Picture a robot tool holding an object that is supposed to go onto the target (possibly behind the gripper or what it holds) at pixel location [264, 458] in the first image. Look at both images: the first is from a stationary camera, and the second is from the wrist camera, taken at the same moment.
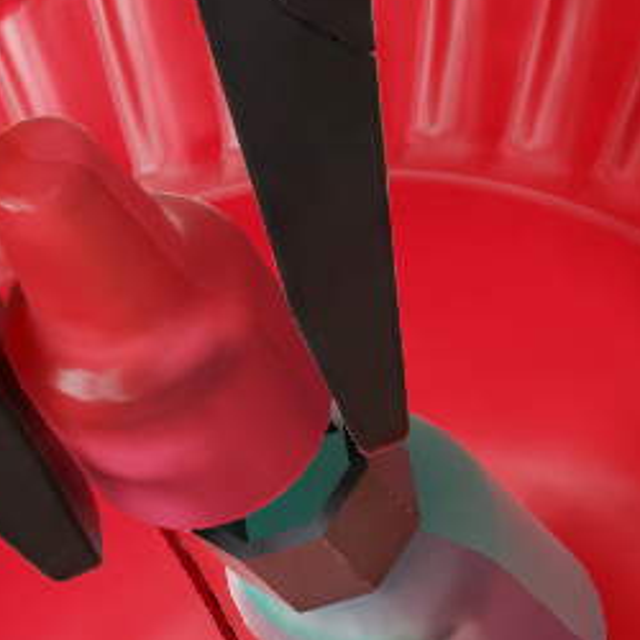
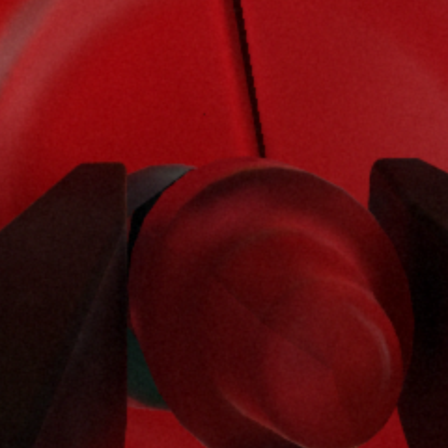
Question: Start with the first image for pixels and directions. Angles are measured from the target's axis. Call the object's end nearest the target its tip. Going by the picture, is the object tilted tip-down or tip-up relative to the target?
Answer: tip-down
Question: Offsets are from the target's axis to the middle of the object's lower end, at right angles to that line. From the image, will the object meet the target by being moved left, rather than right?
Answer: No
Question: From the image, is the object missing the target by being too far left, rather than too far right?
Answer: Yes
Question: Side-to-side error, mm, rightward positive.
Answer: -3 mm
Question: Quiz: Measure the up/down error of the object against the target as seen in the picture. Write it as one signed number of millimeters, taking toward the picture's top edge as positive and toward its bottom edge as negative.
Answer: +2 mm
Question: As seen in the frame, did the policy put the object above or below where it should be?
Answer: Above
